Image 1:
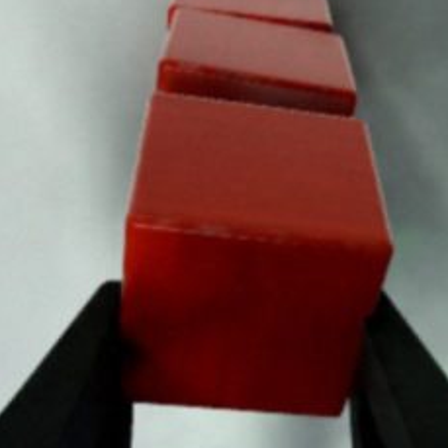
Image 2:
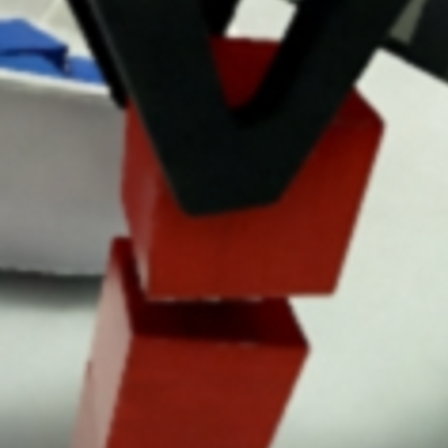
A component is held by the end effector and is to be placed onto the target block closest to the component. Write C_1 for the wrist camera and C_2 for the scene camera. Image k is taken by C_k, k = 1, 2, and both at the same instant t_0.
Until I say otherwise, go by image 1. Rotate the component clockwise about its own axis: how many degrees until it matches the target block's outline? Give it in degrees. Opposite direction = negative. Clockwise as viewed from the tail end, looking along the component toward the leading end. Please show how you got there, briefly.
Across its leading end, its midline runs from [143, 180] to [345, 204]
Matched to the target block, that would run from [143, 179] to [344, 205]
So it's rolled about 1° anticlockwise
Answer: 1
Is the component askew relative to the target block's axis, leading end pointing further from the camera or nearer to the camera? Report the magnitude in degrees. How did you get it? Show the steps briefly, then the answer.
If it were straight, the component would be seen about 28° from end-on
It's seen about 35° from end-on
Its tail end leans 35 - 28 = 7° further from the camera, so its leading end points nearer to the camera
Answer: 7° nearer
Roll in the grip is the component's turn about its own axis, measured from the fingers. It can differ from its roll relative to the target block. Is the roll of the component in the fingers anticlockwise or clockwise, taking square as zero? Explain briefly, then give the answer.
Across its leading end, its midline runs from [143, 180] to [345, 204]
Square in the fingers, that would run from [143, 193] to [347, 192]
So it's rolled about 8° clockwise
Answer: Clockwise
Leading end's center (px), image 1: [246, 192]
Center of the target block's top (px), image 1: [245, 167]
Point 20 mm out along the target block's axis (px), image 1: [243, 228]
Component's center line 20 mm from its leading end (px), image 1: [246, 276]
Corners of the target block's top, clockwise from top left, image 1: [157, 58], [360, 93], [320, 261], [139, 236]
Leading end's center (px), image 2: [221, 245]
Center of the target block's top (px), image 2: [208, 287]
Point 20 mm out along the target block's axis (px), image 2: [237, 188]
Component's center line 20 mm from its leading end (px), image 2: [240, 140]
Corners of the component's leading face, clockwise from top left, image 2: [119, 198], [282, 199], [336, 299], [144, 303]
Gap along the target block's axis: 9.0 mm
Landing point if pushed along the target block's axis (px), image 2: [208, 287]
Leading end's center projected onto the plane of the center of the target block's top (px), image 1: [246, 167]
